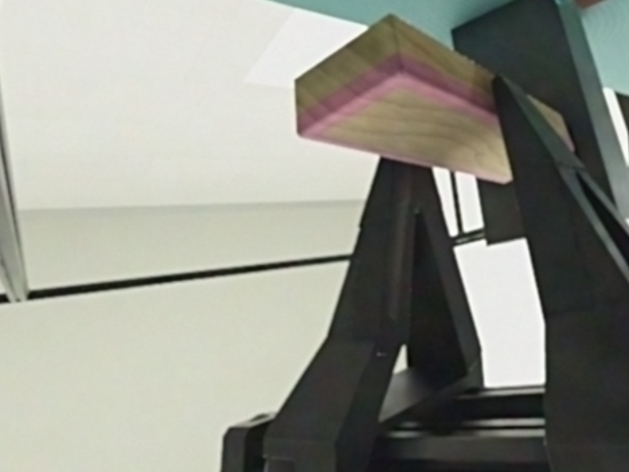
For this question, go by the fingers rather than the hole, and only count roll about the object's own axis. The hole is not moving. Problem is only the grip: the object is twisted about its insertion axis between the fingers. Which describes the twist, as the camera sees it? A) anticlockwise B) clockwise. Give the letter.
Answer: A
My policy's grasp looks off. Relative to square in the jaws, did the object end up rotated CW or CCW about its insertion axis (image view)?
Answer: CCW
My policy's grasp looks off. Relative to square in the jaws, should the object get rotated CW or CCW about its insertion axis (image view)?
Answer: CW
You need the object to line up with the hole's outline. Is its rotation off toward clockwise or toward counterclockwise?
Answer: It's off toward counterclockwise.
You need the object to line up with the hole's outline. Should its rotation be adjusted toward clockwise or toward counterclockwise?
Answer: It should be adjusted toward clockwise.
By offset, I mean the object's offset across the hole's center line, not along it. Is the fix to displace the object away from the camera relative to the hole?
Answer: Yes
